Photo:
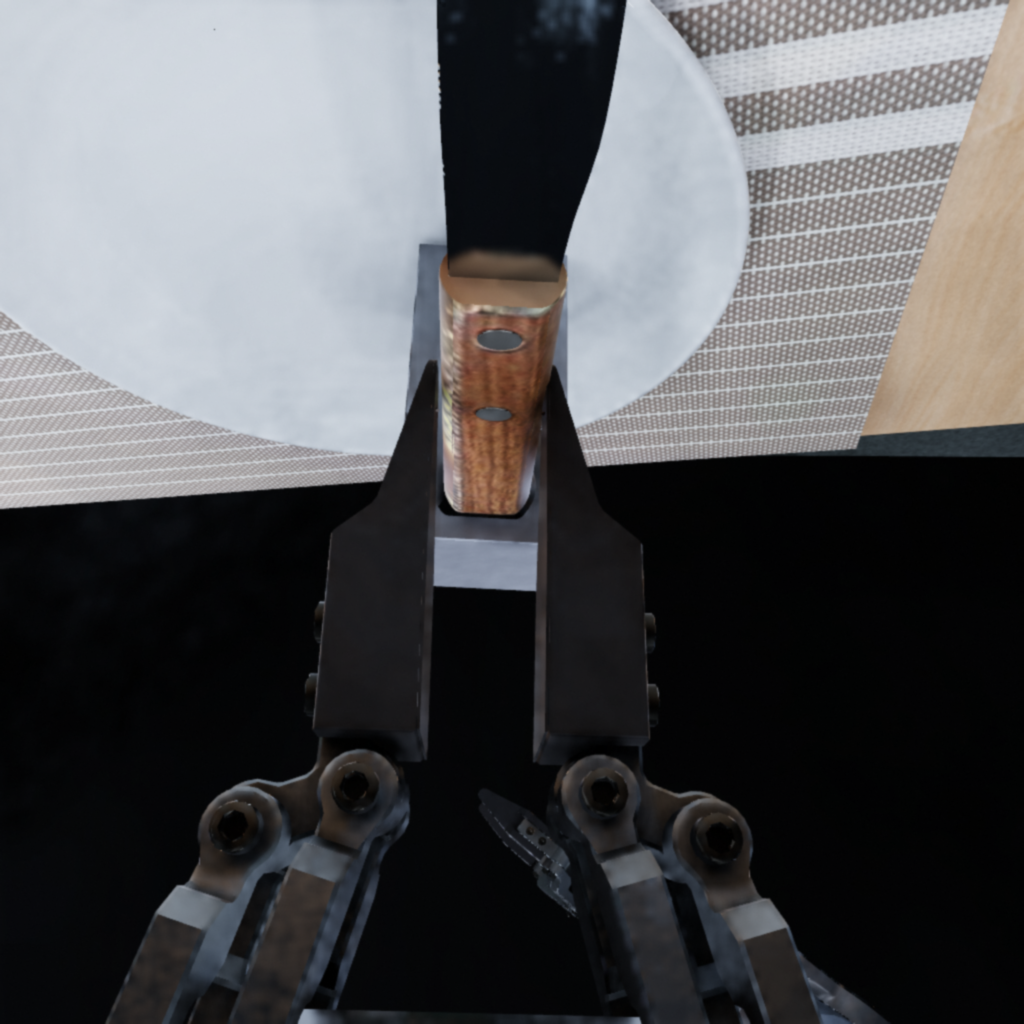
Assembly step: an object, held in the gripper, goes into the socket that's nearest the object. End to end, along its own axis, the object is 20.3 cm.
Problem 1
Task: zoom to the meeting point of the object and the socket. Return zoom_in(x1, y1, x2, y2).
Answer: zoom_in(330, 280, 650, 600)
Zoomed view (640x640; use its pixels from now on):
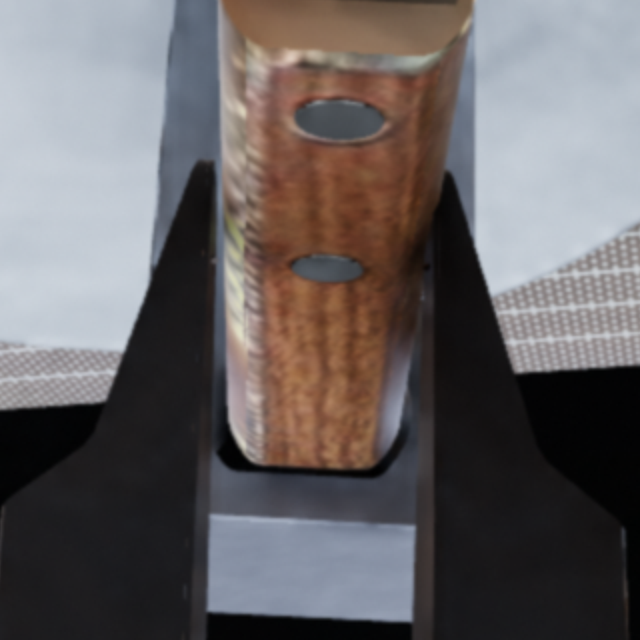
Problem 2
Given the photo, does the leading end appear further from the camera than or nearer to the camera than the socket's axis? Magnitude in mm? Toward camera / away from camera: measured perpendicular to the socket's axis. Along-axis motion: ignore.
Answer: Nearer, 2.6 mm
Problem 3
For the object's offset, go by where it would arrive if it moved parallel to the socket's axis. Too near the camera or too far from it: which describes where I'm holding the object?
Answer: Too near the camera.
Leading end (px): (313, 420)
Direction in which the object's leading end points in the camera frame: [-0.05, 0.24, 0.97]
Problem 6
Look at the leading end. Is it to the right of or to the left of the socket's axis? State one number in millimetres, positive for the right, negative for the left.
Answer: 1.0
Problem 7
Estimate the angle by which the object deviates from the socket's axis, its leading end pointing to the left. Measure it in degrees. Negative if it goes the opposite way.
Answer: -1
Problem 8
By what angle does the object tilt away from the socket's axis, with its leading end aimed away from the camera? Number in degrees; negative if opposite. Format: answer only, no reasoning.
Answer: 9
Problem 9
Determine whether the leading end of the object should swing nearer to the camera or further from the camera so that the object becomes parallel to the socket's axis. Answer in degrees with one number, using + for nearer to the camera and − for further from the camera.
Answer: 9
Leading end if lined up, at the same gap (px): (307, 399)
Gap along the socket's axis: 2.1 mm
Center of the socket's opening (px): (306, 406)
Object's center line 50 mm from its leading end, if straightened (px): (345, 185)
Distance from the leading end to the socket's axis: 2.8 mm
